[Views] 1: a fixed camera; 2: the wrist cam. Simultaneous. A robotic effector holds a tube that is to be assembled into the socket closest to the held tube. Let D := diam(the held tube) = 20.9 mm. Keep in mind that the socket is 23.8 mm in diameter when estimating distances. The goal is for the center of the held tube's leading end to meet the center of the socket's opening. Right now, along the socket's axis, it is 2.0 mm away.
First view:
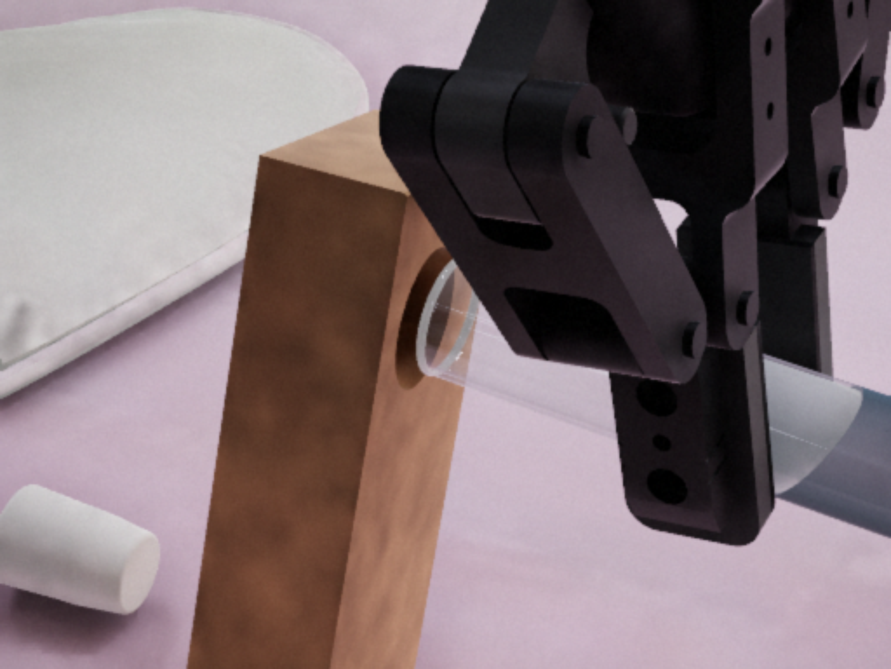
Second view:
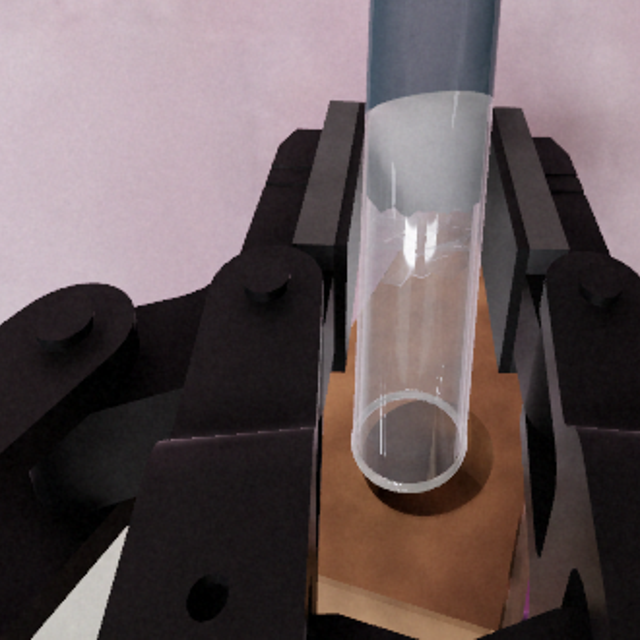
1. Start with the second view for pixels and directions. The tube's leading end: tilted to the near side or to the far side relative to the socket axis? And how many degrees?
0 deg
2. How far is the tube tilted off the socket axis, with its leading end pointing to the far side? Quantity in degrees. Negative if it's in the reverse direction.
0
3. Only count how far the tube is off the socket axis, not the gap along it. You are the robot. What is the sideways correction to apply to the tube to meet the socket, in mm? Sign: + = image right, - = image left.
+3.3 mm
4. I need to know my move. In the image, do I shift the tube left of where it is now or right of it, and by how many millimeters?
Right of it, 3.3 mm
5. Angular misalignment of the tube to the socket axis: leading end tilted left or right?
left
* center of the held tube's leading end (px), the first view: (444,313)
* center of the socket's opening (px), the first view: (425,318)
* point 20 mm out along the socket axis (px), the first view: (540,351)
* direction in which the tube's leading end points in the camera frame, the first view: [-0.89, -0.31, 0.35]
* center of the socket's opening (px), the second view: (427,451)
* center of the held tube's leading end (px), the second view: (409,441)
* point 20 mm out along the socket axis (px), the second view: (425,357)
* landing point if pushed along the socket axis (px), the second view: (409,450)
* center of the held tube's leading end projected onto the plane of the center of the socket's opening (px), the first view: (433,310)
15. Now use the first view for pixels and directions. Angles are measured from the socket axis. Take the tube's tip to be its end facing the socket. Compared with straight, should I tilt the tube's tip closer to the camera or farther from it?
Closer to the camera.
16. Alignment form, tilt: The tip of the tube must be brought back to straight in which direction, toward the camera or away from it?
The tip must be brought back 3° toward the camera.
